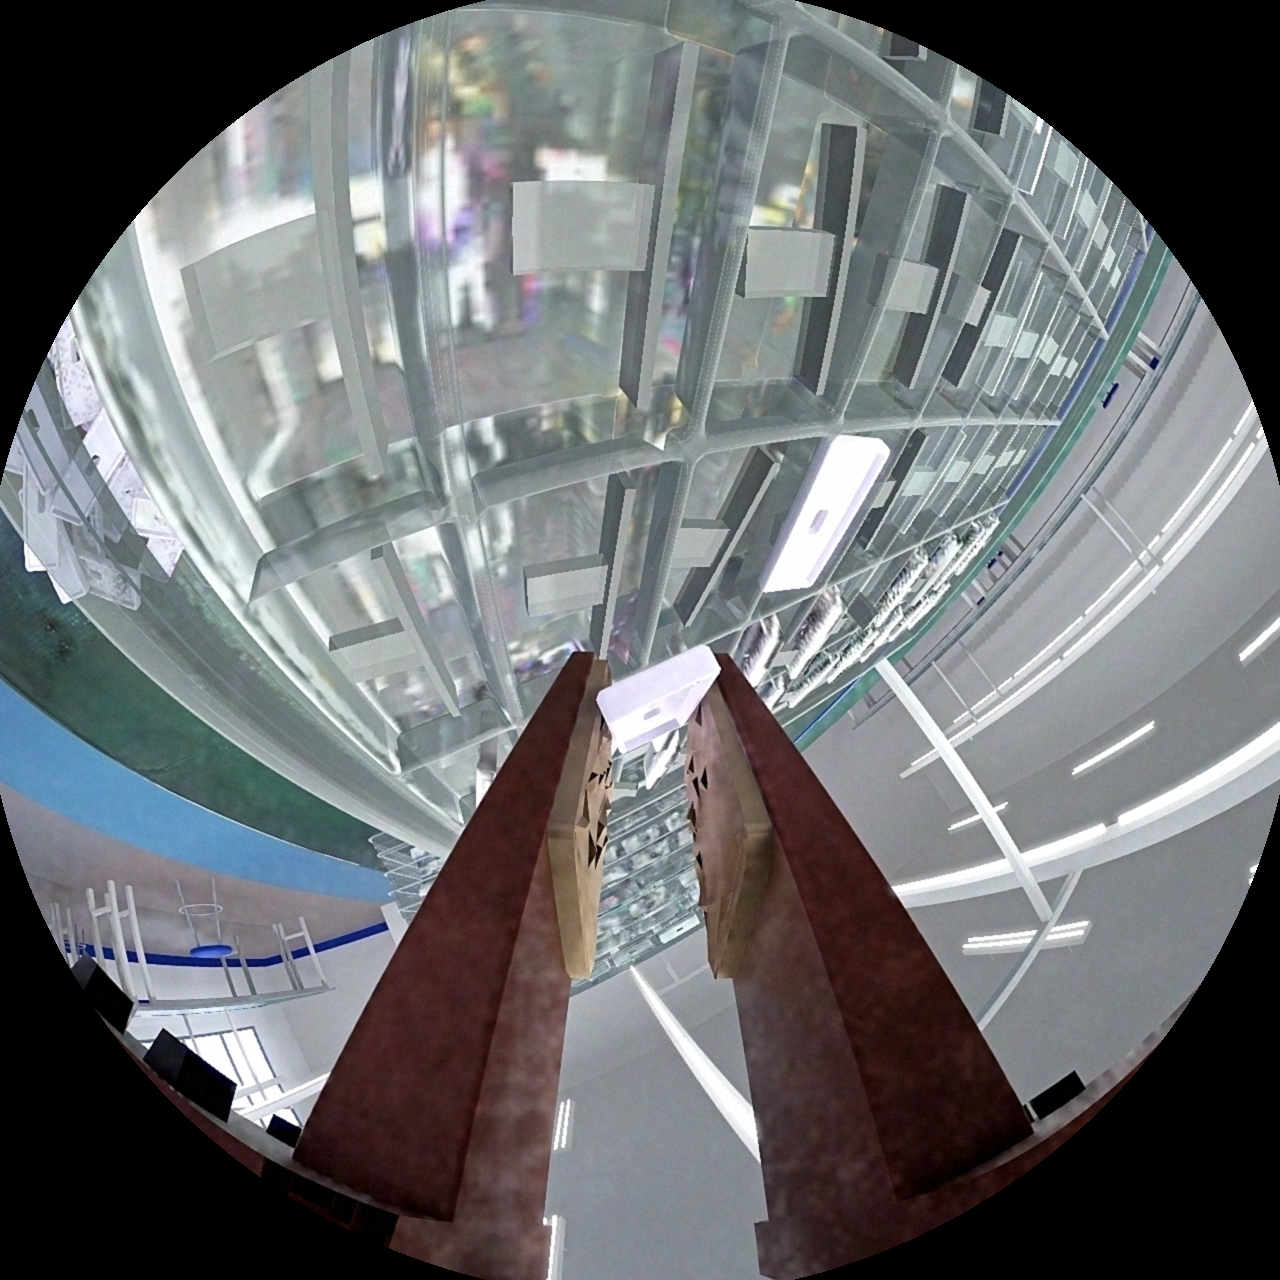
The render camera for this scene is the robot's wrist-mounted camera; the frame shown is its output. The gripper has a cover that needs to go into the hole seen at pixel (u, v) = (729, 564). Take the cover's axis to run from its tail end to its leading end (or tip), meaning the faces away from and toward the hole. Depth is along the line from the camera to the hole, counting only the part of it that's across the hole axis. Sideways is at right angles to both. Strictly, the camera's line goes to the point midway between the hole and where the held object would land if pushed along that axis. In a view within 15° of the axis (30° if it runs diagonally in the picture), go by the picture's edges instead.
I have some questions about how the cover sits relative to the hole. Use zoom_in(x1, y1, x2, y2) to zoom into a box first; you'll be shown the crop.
zoom_in(180, 220, 900, 940)
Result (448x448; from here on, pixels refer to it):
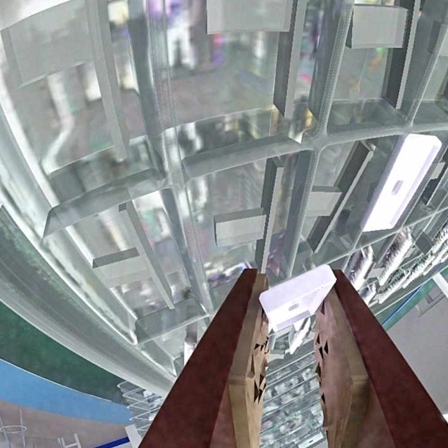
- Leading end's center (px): [290, 300]
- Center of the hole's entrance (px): [341, 214]
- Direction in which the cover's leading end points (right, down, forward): [-0.43, -0.85, 0.29]
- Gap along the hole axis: 10.8 mm
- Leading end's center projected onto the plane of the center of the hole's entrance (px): [267, 261]
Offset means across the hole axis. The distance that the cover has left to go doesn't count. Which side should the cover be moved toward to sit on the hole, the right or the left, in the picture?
right
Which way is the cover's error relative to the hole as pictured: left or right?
Left
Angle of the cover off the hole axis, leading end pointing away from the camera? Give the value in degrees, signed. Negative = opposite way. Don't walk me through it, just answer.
-9
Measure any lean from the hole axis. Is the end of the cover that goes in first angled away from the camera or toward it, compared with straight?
toward
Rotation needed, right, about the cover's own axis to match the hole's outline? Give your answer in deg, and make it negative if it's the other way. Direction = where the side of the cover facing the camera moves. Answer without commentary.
12
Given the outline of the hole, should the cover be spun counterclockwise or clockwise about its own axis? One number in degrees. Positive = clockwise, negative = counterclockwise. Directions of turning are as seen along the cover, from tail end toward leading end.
12
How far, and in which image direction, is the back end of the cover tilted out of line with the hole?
7° to the left
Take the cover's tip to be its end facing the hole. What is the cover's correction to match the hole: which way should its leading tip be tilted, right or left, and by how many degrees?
Left, 7 degrees
